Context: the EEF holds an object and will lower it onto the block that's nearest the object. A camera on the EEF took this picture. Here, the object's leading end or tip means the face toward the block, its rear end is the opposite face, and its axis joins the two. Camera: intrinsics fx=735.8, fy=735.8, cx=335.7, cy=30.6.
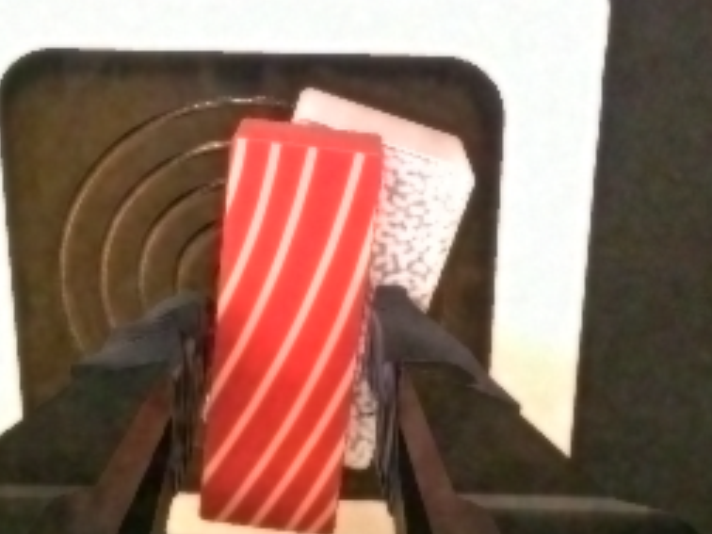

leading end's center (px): (291, 314)
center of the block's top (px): (332, 303)
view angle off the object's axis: 33°
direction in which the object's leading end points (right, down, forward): [0.04, -0.20, 0.98]
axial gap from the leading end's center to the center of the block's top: 10.7 mm
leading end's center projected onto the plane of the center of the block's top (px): (296, 284)
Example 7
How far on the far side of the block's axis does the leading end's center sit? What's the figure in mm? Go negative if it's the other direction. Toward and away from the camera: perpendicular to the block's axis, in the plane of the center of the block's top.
-3.3
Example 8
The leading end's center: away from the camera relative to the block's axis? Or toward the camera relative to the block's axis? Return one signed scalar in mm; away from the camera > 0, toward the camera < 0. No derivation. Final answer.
-3.3
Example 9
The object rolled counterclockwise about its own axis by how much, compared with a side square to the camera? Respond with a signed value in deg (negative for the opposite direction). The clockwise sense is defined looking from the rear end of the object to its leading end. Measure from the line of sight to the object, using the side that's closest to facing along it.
3
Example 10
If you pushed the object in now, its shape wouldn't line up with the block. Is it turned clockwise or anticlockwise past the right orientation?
It's turned anticlockwise past it.
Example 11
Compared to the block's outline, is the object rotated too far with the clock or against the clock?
against
